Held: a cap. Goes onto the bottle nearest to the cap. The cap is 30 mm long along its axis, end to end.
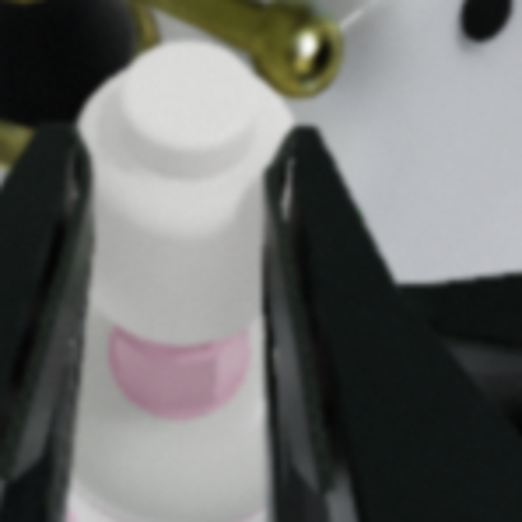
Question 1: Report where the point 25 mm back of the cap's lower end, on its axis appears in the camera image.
(187, 118)

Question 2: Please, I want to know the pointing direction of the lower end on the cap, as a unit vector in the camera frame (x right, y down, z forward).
[-0.01, 0.64, 0.76]

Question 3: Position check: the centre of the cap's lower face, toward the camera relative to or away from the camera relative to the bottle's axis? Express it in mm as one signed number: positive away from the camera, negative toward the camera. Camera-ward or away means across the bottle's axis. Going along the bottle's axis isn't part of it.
-3.8

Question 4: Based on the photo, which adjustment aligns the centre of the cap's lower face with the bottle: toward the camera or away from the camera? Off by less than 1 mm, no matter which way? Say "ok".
away

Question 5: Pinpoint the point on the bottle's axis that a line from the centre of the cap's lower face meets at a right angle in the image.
(175, 224)

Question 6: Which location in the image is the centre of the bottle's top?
(177, 300)

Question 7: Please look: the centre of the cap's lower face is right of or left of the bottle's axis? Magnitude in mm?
right, 0.6 mm

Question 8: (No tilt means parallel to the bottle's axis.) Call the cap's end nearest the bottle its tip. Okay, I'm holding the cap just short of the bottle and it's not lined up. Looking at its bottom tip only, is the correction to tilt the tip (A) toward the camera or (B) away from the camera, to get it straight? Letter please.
B

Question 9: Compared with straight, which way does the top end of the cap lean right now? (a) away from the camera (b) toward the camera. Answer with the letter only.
a

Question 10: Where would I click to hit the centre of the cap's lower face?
(181, 254)

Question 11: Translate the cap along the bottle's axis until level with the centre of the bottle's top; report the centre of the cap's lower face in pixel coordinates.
(183, 328)

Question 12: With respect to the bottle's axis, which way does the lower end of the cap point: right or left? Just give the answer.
left

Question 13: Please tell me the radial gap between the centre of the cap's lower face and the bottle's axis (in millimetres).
3.9 mm
